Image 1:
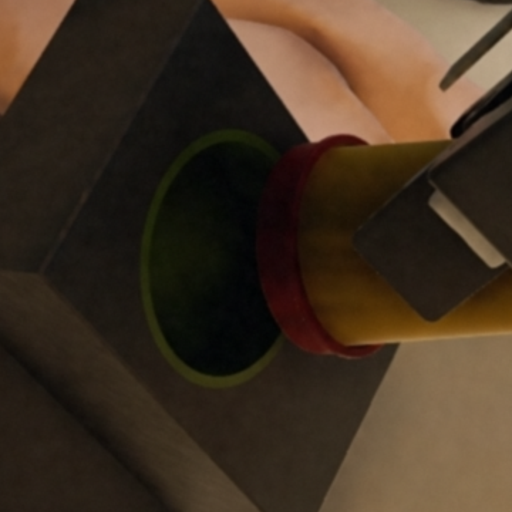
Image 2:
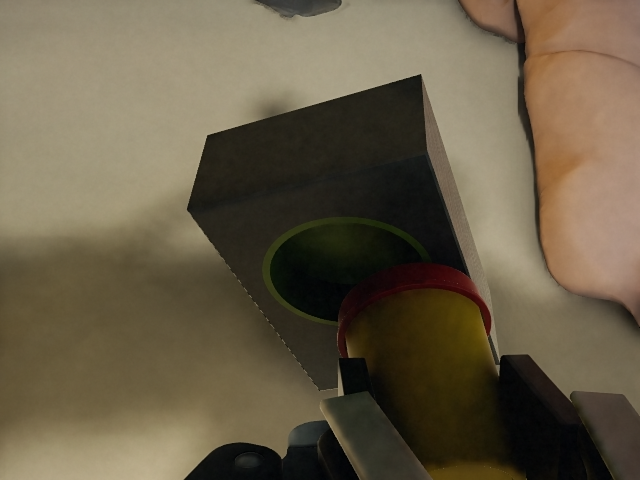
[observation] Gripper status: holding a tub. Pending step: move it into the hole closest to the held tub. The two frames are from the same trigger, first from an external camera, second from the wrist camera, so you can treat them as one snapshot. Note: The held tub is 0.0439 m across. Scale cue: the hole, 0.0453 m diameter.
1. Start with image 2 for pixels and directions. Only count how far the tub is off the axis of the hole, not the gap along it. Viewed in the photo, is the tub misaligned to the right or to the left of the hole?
Right
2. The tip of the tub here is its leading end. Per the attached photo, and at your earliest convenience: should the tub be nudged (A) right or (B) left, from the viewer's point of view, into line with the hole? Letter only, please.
B
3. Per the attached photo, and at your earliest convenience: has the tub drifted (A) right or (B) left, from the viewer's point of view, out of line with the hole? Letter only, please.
A
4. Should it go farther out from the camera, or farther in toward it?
Farther in toward the camera, 9.7 mm.
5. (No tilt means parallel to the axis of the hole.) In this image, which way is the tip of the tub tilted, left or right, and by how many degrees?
Left, 8 degrees
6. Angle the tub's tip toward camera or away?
toward
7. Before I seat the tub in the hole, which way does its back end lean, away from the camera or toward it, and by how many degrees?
Toward the camera, by 4 degrees.
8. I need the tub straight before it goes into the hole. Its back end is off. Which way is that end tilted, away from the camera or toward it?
Toward the camera.
